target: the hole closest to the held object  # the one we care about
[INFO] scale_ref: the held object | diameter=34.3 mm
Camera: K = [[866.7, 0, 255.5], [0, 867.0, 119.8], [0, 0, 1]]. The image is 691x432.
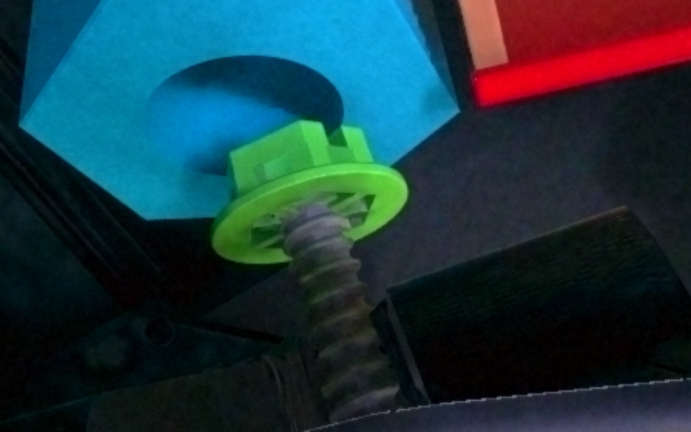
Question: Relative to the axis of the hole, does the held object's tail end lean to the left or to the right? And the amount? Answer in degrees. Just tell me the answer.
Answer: 10 deg right

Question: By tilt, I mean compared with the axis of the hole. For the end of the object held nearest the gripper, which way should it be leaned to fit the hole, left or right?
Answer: left

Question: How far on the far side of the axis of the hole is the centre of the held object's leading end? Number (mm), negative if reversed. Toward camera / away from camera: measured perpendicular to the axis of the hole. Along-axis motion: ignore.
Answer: -1.3

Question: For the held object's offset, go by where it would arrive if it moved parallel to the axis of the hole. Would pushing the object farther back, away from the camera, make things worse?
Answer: No

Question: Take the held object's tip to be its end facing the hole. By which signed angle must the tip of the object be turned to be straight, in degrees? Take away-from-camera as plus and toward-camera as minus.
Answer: +7°

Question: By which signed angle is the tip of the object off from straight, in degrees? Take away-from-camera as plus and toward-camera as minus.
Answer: -7°

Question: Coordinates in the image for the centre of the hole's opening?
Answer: (243, 121)

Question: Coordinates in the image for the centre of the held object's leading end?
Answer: (291, 156)

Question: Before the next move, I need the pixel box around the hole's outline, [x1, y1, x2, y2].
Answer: [141, 55, 343, 176]

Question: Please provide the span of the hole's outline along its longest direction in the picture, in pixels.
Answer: 203

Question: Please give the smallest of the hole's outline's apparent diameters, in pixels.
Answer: 120

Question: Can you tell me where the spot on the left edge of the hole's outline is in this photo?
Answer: (142, 130)

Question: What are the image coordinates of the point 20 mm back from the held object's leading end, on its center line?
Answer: (322, 261)

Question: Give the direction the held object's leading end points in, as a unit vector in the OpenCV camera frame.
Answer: [-0.24, -0.84, 0.48]

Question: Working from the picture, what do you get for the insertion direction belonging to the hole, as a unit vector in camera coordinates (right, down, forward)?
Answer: [-0.07, -0.80, 0.59]

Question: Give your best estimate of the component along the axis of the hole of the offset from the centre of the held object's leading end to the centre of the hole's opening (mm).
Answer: 9.7

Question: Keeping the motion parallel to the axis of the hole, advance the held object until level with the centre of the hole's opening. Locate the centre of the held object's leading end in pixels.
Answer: (286, 113)

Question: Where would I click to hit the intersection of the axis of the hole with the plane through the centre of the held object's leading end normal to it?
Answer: (246, 165)
